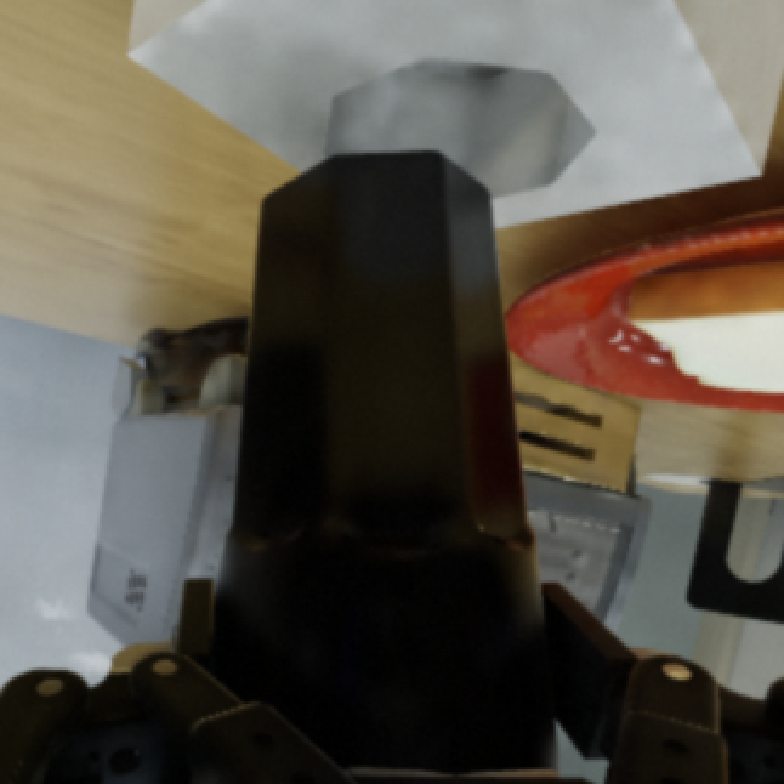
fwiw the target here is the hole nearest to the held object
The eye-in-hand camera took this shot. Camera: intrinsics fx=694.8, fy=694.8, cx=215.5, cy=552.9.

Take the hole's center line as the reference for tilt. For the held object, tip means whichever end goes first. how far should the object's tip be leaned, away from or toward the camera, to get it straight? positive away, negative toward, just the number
-5.5°

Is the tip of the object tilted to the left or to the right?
The tip is tilted to the left.

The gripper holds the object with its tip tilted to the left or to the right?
The tip is tilted to the left.

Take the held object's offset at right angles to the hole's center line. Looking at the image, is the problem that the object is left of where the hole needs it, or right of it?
It's left of it.
